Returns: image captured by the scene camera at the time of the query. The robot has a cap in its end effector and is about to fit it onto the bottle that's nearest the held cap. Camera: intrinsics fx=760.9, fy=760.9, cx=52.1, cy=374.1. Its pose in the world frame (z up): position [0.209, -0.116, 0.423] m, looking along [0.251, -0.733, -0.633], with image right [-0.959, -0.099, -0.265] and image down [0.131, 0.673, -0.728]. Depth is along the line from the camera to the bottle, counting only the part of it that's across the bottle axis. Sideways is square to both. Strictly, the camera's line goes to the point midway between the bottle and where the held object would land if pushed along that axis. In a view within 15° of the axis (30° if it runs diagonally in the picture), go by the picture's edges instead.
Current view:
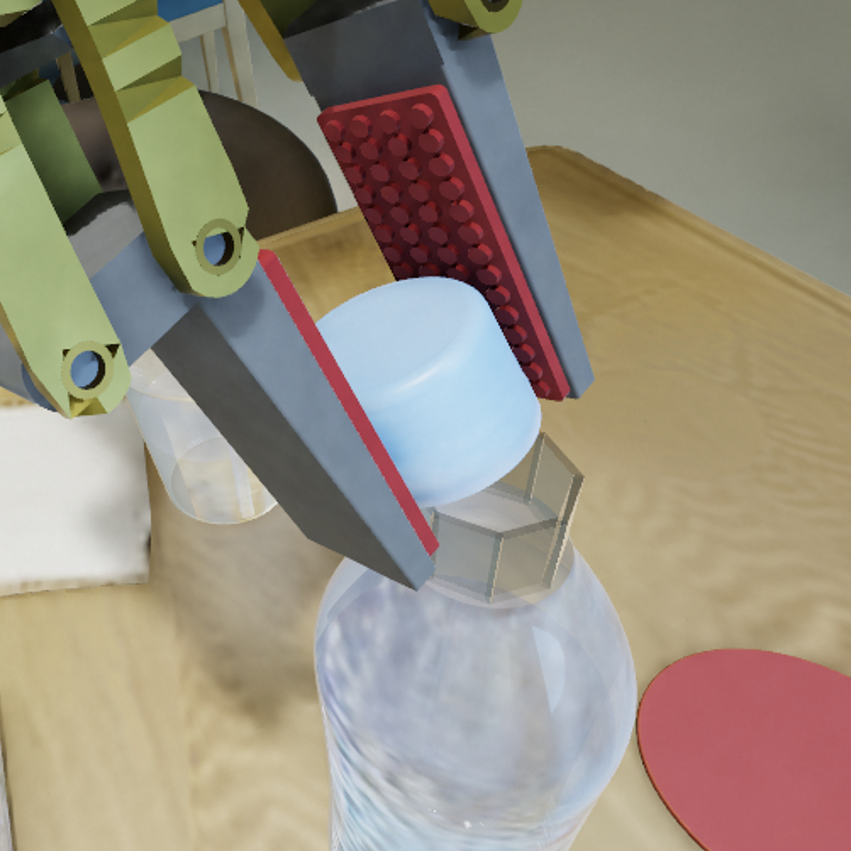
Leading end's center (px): (432, 439)
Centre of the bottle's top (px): (489, 473)
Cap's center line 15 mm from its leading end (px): (394, 371)
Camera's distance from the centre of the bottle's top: 14.8 cm
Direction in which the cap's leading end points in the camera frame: [0.58, 0.74, 0.35]
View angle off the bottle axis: 40.7 degrees
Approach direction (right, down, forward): [0.26, 0.73, 0.63]
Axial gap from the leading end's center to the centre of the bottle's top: 9.3 mm
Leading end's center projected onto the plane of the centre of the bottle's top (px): (429, 475)
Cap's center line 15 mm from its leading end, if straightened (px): (437, 372)
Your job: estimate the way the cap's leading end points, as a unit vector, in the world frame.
[-0.37, 0.18, -0.91]
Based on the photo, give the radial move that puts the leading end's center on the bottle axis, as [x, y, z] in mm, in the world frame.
[-9.1, 0.7, 0.0]
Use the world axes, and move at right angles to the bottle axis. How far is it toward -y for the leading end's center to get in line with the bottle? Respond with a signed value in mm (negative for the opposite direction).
-0.7
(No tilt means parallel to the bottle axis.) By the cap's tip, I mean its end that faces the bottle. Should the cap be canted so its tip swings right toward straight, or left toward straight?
Left
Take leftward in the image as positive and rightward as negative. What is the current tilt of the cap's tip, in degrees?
-23.9°
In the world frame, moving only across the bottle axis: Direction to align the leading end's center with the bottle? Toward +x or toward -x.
-x
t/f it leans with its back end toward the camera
false
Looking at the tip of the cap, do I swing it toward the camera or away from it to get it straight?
Away
